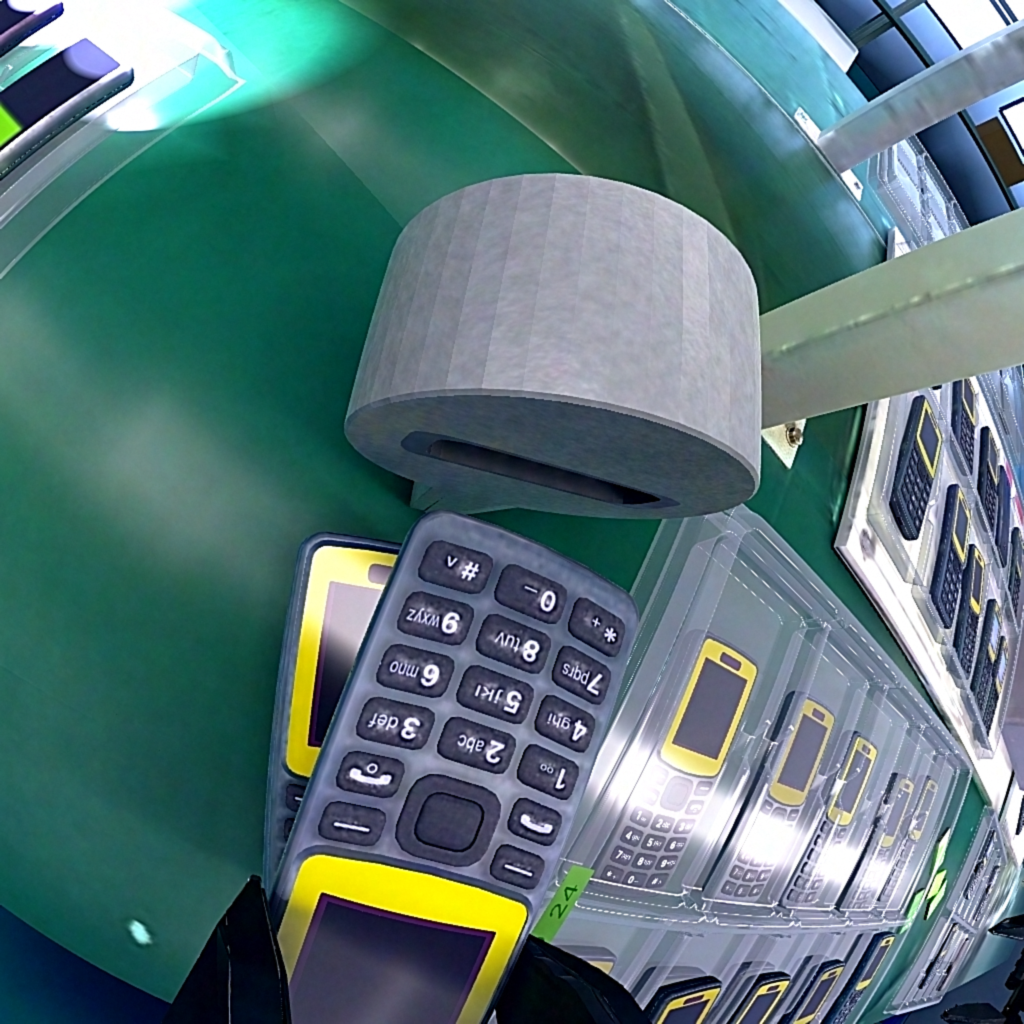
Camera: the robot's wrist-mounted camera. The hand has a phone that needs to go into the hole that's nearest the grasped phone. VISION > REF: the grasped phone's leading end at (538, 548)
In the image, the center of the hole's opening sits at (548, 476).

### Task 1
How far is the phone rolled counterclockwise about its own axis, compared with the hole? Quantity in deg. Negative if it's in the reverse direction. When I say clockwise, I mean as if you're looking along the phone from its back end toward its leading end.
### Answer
7
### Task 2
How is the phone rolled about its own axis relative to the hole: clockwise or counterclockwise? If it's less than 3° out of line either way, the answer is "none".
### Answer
Counterclockwise
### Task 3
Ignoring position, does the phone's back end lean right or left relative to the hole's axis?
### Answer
Left
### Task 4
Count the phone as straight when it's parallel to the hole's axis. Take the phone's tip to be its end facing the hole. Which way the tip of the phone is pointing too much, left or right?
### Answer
It points too much to the right.
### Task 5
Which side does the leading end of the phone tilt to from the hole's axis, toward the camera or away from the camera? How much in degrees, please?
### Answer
11° away
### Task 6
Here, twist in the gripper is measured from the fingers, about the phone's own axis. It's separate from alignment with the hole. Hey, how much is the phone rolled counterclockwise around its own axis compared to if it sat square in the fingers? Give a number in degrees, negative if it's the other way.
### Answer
9
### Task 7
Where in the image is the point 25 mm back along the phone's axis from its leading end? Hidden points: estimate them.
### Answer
(494, 671)
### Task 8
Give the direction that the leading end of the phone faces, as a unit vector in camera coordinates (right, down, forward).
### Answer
[0.33, -0.88, 0.34]
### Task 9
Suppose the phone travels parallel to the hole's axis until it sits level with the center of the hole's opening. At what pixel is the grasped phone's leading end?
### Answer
(548, 476)
